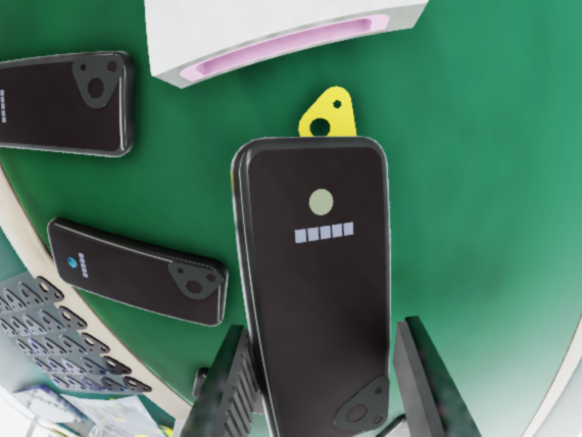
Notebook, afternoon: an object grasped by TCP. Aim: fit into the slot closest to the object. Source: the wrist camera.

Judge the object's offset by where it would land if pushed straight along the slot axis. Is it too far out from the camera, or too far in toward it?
Too far out from the camera, 10 mm.
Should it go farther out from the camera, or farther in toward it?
Farther in toward the camera, 10 mm.
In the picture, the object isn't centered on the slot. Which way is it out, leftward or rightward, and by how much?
Rightward, 2 mm
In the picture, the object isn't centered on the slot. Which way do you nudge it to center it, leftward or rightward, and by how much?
Leftward, 2 mm
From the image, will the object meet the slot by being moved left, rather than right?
Yes
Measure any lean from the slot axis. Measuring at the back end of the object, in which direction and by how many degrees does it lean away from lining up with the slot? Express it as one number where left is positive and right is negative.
+10°
